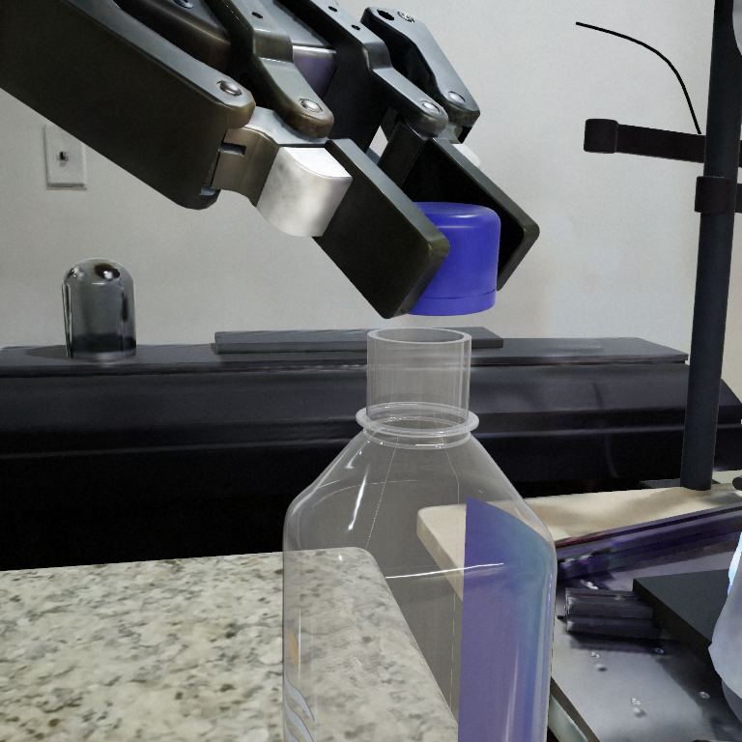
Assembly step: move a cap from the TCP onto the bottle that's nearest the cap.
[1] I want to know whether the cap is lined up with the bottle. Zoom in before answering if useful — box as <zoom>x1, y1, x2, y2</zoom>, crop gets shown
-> <zoom>300, 130, 560, 390</zoom>
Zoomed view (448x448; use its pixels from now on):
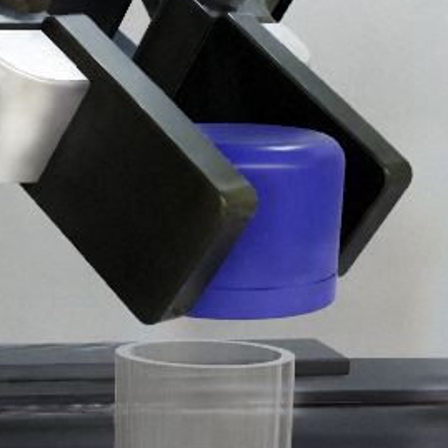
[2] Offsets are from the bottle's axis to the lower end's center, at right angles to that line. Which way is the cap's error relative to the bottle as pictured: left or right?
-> Right
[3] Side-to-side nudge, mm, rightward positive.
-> -3 mm
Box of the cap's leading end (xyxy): [120, 271, 335, 320]
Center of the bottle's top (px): (205, 352)
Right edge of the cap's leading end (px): (335, 297)
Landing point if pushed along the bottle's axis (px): (225, 353)
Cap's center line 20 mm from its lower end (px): (232, 149)
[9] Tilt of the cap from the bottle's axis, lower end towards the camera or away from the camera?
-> Away
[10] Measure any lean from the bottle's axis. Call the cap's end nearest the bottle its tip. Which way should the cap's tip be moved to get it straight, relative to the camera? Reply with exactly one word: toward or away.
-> toward
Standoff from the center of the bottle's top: 8 mm
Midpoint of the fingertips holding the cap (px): (293, 249)
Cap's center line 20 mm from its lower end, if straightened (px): (233, 148)
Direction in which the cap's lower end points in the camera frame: [-0.01, 0.95, 0.32]
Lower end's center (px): (227, 294)
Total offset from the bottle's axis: 3 mm
